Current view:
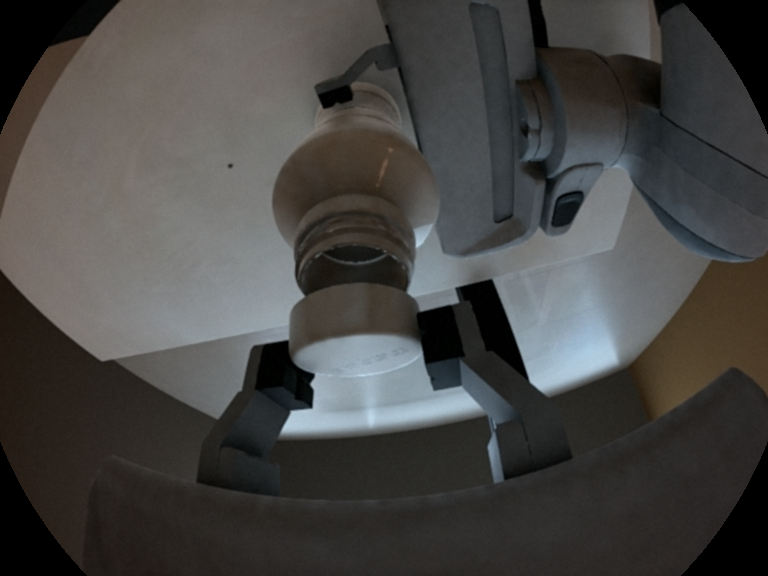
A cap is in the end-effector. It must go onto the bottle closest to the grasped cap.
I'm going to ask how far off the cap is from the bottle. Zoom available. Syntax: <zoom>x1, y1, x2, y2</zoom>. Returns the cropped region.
<zoom>260, 140, 470, 350</zoom>
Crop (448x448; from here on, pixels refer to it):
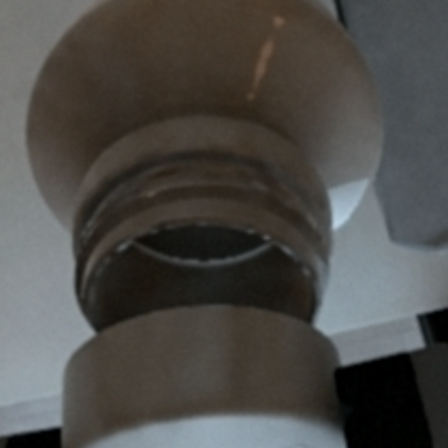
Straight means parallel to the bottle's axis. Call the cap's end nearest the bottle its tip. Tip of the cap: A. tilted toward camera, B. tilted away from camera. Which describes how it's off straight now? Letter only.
A
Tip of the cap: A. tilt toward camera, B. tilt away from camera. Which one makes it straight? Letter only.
B
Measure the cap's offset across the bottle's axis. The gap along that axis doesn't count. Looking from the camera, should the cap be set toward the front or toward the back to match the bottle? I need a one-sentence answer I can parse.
It should be set toward the front.
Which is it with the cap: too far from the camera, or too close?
Too far from the camera, 7.6 mm.
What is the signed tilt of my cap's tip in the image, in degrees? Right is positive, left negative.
-3°
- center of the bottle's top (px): (202, 311)
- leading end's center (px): (202, 380)
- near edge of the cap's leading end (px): (203, 303)
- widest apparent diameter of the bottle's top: 243 px
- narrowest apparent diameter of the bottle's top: 164 px
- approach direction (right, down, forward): [-0.07, -0.75, 0.66]
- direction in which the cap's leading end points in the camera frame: [-0.12, -0.84, 0.53]
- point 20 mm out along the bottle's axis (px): (203, 440)
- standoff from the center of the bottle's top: 6.1 mm
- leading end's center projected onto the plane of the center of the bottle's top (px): (202, 346)
